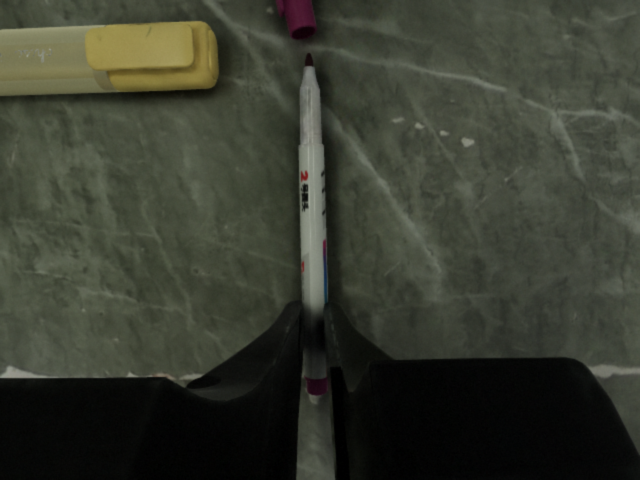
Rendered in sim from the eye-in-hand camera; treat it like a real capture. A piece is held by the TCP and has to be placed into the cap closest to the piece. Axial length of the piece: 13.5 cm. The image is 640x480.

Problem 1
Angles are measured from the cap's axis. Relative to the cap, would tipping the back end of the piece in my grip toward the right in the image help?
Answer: Yes
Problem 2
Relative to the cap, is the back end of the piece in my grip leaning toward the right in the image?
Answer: No
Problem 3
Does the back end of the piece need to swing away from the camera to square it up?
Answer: Yes
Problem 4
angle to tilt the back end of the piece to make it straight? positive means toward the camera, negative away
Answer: -3°
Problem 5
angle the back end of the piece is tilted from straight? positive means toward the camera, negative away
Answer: +3°
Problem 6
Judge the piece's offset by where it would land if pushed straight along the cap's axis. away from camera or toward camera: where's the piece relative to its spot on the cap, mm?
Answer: toward camera, 2 mm
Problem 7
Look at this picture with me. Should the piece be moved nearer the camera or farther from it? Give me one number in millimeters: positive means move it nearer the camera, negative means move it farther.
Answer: -2 mm
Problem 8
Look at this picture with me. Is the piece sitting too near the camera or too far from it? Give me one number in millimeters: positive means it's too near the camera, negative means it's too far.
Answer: +2 mm
